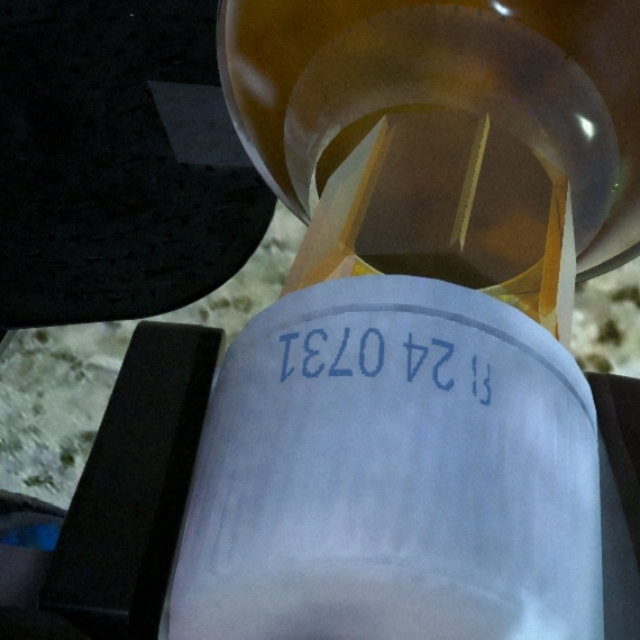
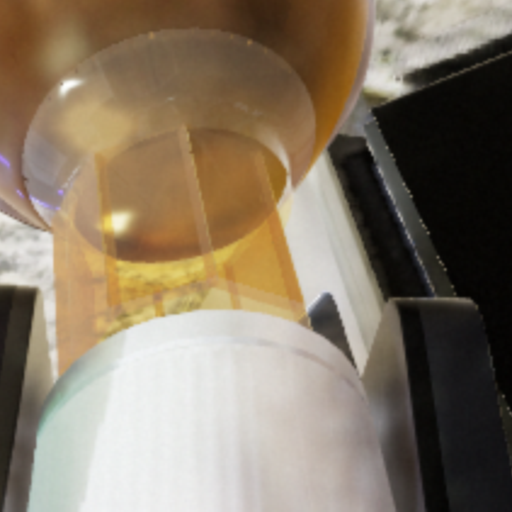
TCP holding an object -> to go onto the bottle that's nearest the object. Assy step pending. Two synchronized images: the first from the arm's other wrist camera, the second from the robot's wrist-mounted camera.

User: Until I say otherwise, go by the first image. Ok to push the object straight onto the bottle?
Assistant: Not yet. Swing the object's rear end 5° left and 6° toward the camera, pivoting on its leading end. Then push it straight on.
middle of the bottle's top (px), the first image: [418, 359]
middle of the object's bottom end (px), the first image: [403, 417]
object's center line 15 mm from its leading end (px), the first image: [383, 576]
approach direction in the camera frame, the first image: [0.18, -0.51, 0.84]
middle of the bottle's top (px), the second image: [194, 370]
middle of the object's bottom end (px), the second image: [206, 434]
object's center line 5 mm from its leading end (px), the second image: [210, 479]
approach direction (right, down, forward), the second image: [-0.21, -0.64, 0.73]
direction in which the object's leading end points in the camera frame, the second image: [-0.14, -0.56, 0.82]
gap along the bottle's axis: 7.4 mm
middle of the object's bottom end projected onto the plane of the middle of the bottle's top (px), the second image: [194, 369]
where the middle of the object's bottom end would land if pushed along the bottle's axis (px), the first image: [418, 360]
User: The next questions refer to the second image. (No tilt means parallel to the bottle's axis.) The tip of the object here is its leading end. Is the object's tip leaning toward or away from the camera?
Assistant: It's leaning away from the camera.
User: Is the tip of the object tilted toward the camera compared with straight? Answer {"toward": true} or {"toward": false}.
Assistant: {"toward": false}
